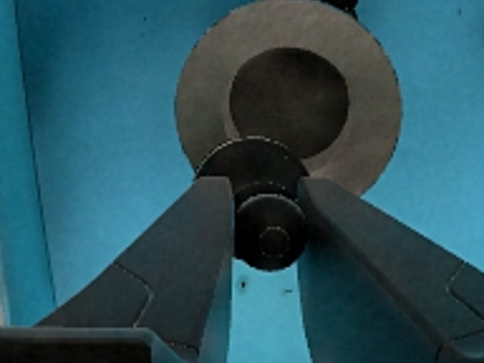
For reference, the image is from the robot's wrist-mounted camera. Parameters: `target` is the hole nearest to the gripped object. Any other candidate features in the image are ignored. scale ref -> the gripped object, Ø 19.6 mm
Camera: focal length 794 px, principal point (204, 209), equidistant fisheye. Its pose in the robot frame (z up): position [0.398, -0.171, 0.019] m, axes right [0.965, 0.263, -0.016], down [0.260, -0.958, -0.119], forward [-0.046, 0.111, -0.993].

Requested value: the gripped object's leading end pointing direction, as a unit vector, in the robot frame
[-0.13, 0.29, -0.95]

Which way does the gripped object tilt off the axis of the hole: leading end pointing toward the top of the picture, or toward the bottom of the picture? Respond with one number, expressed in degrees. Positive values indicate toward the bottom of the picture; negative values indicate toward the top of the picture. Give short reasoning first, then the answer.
Leading end at (250, 194)
30 mm back along its center line: (271, 236)
If it were straight, that would be at (235, 253)
The difference has a component of 17.4 px toward the top of the picture
At about 7.52 px/mm, that's 17.4 / 7.52 = 2.3 mm
Its rear end leans asin(2.3 / 30) = 4° that way, so its leading end points toward the bottom of the picture
So: +4

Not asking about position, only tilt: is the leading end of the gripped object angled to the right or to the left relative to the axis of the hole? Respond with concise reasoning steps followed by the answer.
Leading end at (250, 194)
30 mm back along its center line: (271, 236)
If it were straight, that would be at (235, 253)
The difference has a component of 35.3 px to the right
At about 7.91 px/mm, that's 35.3 / 7.91 = 4.5 mm
Its rear end leans asin(4.5 / 30) = 9° that way, so its leading end points to the left
So: left

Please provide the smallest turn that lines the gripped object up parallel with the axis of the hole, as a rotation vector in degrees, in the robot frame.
[6, -7, -3]

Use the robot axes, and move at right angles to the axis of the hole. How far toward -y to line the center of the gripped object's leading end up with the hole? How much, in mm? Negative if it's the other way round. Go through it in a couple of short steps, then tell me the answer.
Move to the right ≈ 5.8 mm, along [0.97, 0.22, 0.09]
Move toward the bottom of the picture ≈ -13.3 mm, along [0.24, -0.89, -0.38]
y: 5.8 × 0.22 + -13.3 × -0.89 = 13.1 mm
So: -13.1

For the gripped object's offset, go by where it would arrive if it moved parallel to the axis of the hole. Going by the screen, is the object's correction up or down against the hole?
The correction is up on the screen.

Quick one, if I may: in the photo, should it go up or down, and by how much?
Up, 13.3 mm

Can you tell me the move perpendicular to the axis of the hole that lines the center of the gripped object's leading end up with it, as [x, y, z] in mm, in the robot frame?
[2.5, 13.2, 5.6]
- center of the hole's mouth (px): (288, 112)
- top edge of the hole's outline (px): (289, 46)
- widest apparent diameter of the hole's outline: 132 px
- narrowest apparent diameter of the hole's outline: 129 px
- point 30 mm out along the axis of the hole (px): (284, 148)
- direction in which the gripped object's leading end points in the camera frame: [-0.03, -0.19, 0.98]
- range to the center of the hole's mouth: 12.9 cm
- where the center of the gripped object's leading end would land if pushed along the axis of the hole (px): (251, 191)
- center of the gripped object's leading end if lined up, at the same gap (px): (288, 114)
